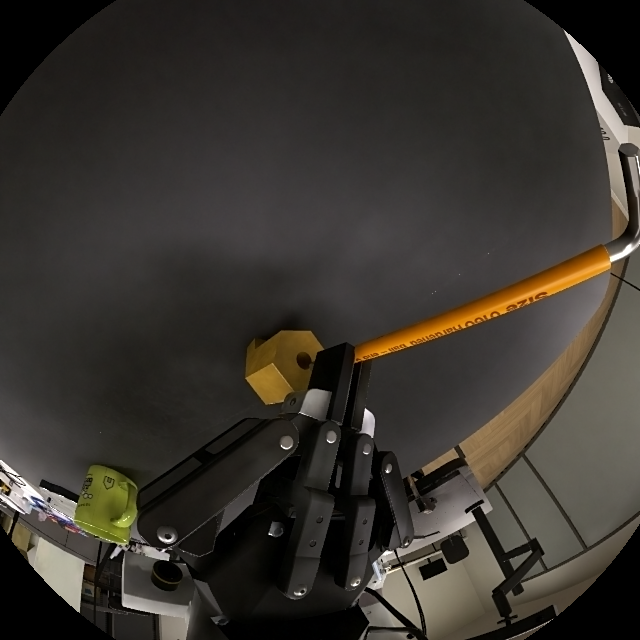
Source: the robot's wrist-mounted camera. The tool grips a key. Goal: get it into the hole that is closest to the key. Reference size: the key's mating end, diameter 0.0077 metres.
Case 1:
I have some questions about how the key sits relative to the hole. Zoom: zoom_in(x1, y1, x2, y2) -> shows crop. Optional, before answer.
zoom_in(260, 330, 360, 430)
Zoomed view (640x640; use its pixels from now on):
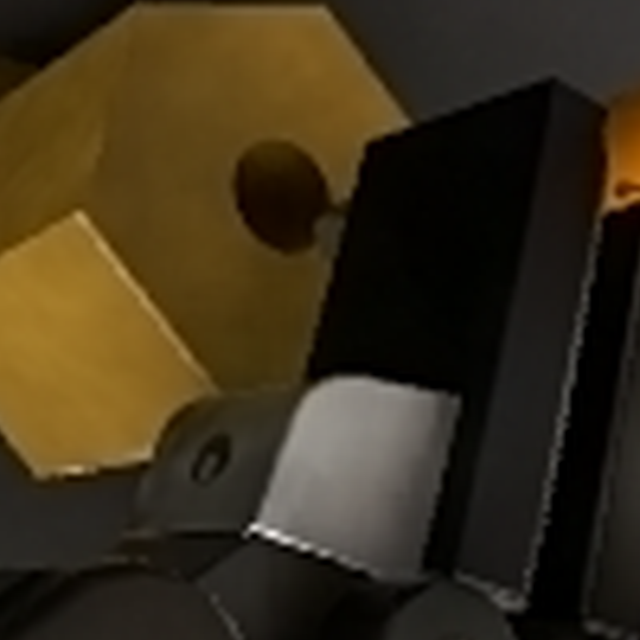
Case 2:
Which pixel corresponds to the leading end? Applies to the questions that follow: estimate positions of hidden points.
[337, 240]
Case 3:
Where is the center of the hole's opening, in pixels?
[283, 196]
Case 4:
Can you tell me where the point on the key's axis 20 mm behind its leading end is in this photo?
[491, 193]
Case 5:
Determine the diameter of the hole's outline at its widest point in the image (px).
121
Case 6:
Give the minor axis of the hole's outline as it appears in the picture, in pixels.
92
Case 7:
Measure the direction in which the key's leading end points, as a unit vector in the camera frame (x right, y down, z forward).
[-0.62, 0.32, 0.72]
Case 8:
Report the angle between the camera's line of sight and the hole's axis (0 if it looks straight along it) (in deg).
40.7
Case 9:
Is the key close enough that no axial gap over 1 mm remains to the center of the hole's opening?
No
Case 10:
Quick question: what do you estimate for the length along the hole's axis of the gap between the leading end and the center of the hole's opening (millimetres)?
7.4
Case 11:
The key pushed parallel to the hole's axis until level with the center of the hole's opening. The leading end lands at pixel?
[287, 262]
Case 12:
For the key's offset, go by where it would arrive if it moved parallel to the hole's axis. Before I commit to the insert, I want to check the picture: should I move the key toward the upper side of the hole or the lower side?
Move it toward the upper side in the picture.
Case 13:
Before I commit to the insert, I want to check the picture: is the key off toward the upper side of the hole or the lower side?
It's off toward the lower side in the picture.
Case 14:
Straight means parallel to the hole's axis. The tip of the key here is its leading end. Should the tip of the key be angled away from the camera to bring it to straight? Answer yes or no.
no
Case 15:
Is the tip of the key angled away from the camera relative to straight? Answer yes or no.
yes
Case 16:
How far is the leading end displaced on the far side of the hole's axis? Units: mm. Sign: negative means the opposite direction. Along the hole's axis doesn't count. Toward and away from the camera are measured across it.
-3.0
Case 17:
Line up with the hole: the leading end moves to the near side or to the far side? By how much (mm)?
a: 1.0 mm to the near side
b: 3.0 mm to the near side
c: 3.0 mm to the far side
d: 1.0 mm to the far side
c
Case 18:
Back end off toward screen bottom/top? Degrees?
Toward screen bottom, 4.4°
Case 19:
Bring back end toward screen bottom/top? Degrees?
Toward screen top, 4.4°
